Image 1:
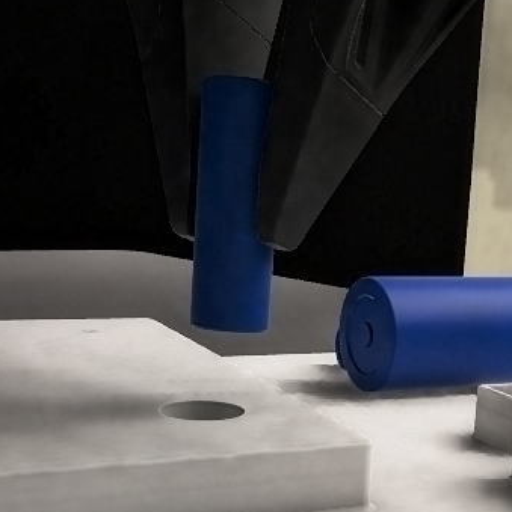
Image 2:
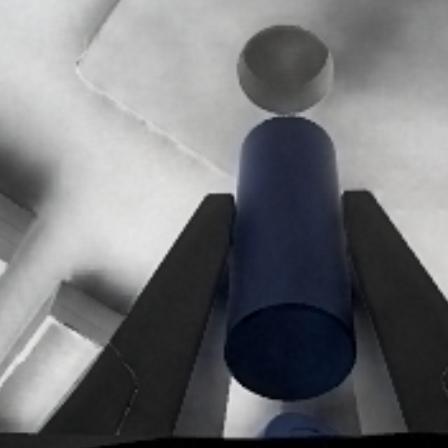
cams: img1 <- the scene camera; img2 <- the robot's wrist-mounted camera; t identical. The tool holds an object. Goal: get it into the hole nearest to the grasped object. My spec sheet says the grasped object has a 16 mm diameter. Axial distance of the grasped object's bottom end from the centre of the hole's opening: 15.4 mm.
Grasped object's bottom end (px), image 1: (229, 328)
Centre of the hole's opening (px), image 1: (202, 409)
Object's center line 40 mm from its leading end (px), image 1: (241, 129)
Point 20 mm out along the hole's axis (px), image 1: (203, 311)
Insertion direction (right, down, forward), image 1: [-0.06, 0.97, 0.23]
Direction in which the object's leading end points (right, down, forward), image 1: [-0.08, 0.98, 0.17]
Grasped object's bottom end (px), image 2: (287, 157)
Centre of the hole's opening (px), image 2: (285, 70)
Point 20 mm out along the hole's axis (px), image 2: (285, 113)
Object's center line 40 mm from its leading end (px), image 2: (289, 310)
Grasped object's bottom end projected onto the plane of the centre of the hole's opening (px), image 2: (287, 121)
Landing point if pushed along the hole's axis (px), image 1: (227, 400)
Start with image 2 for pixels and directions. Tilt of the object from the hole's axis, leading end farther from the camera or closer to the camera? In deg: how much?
Closer, 4 degrees
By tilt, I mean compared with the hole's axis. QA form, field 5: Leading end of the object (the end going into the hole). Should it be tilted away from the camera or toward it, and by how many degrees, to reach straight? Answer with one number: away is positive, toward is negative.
4°
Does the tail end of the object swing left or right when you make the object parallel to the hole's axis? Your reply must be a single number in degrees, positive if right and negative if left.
0
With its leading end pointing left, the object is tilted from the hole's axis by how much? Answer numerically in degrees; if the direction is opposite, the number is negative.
0
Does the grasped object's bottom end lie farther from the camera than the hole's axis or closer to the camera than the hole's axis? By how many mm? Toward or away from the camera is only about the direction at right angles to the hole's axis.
Farther, 10 mm
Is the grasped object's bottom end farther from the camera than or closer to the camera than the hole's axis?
Farther
